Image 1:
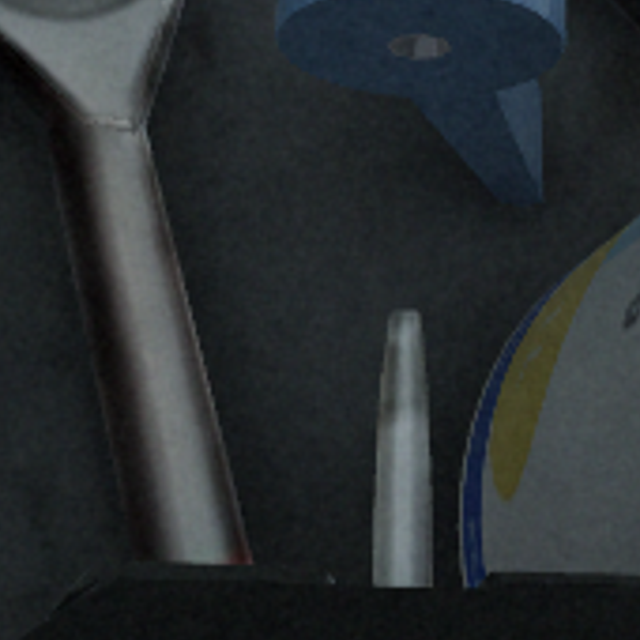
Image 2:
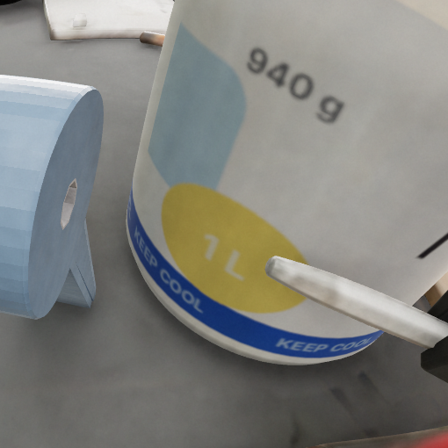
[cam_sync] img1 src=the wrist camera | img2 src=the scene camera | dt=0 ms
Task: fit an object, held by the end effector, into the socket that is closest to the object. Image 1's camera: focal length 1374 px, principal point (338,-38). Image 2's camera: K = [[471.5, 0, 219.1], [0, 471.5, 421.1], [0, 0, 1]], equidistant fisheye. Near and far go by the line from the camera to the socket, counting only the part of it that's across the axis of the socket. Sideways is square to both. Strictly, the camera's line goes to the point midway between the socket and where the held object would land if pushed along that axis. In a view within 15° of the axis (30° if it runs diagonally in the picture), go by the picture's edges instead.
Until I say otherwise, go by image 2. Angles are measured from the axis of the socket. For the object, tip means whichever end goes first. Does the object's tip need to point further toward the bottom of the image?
Yes

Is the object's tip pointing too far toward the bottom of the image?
No

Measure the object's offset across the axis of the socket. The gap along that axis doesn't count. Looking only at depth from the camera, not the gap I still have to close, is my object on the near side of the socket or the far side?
It's on the far side.

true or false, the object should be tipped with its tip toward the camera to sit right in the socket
false

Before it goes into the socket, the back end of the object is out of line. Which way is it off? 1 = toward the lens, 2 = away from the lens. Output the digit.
2

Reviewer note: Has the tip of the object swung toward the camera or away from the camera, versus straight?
The tip has swung 8° toward the camera.

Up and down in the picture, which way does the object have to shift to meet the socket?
Up

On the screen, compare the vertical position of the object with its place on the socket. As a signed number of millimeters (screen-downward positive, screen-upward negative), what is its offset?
+1.8 mm
